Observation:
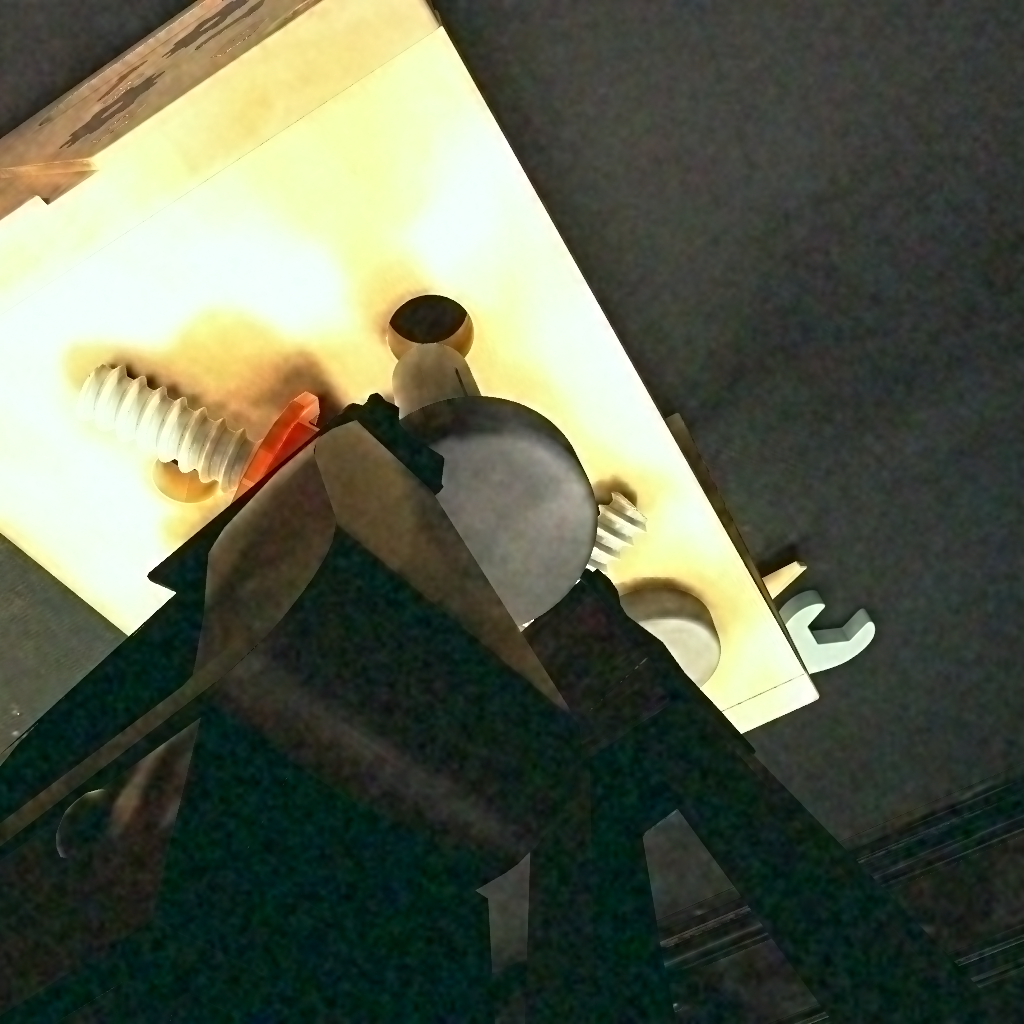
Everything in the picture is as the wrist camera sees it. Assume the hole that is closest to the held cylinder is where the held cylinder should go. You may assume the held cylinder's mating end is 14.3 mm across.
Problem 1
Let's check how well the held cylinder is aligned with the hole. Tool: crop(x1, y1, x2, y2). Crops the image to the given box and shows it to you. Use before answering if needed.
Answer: crop(160, 160, 620, 620)
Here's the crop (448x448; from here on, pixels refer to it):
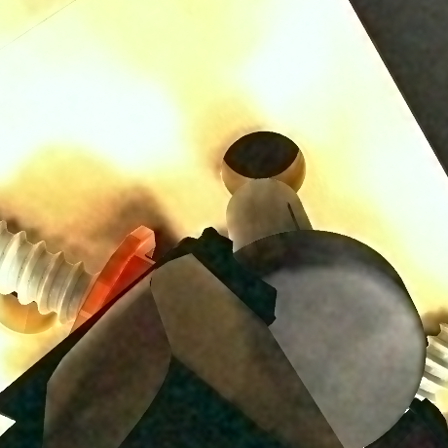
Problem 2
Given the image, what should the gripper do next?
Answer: Tilt the held cylinder's rear end 4° left and 8° away from the camera, pivoting on its leading end. Shift the held cylinder 1.1 mm right and 1.8 mm toward the camera. Then slide it straight in.
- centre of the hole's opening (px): [263, 170]
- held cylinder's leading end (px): [264, 214]
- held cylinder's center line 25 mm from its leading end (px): [282, 274]
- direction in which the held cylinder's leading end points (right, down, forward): [-0.18, -0.49, 0.85]
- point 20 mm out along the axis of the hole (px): [272, 224]
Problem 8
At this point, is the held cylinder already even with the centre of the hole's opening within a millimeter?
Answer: no
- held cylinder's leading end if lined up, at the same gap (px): [269, 205]
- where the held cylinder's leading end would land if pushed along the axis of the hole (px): [259, 179]
